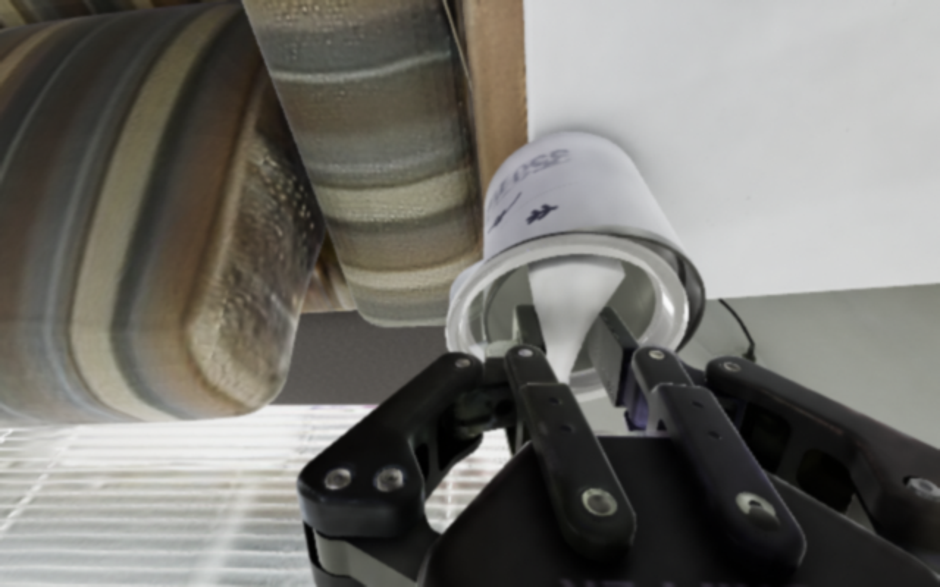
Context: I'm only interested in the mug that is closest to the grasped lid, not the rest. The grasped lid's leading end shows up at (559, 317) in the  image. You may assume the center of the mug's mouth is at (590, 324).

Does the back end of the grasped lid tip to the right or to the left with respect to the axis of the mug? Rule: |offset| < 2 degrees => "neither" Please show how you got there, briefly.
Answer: Leading end at (559, 317)
10 mm back along its center line: (563, 336)
If it were straight, that would be at (562, 336)
The difference has a component of 0.2 px to the right
At about 2.66 px/mm, that's 0.2 / 2.66 = 0.1 mm
Its back end leans asin(0.1 / 10) = 1° that way, so its leading end points to the left
Final answer: neither
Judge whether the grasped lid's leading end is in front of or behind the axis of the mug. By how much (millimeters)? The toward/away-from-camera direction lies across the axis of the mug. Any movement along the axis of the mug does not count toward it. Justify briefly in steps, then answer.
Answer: Leading end at (559, 317), mug at (590, 324)
Gap along the axis ≈ 2.0 mm
Pushed straight in, it lands at (559, 314)
Its miss has a component of 15.5 px toward the viewer
Scale that way ≈ 1.71 px/mm
Offset = 15.5 / 1.71 = 9.1 mm
Final answer: In front, 9.1 mm
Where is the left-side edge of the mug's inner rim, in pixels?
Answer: (490, 342)
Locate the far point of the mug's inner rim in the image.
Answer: (602, 385)
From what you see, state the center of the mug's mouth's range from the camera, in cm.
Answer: 18.3 cm
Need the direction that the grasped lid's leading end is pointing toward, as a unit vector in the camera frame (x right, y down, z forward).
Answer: [0.02, -0.68, 0.73]
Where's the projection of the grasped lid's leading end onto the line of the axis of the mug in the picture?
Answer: (591, 327)
